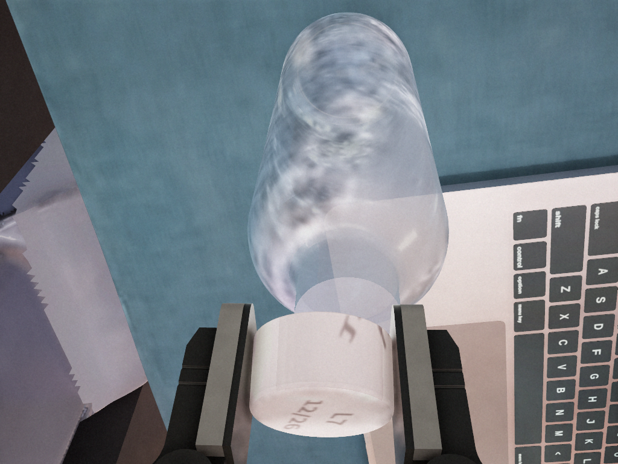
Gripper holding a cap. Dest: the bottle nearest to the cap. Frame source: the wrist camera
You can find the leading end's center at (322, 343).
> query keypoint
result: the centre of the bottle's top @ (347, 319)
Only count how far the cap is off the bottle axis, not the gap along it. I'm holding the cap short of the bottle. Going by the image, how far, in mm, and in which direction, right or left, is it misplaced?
5.6 mm, left

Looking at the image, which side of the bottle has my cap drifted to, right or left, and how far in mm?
Left, 5.6 mm

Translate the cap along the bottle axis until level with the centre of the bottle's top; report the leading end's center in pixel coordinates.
(324, 320)

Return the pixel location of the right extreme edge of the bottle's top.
(402, 321)

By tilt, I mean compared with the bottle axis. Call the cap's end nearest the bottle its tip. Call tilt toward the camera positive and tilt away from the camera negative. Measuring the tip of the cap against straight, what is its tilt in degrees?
+22°

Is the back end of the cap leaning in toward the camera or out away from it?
away

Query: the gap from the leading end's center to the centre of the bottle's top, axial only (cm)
0.81

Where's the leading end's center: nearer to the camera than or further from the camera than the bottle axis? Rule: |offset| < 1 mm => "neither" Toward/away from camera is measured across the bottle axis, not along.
neither

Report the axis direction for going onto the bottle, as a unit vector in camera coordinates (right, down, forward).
[0.05, -0.56, 0.83]

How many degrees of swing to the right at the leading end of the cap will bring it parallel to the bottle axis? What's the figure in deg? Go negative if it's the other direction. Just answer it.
1

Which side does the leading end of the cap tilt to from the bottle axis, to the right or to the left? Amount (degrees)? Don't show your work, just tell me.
1° left

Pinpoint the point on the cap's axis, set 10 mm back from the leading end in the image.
(321, 384)

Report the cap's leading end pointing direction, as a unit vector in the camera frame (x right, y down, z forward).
[0.04, -0.82, 0.57]

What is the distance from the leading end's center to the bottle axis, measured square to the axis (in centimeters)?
0.56
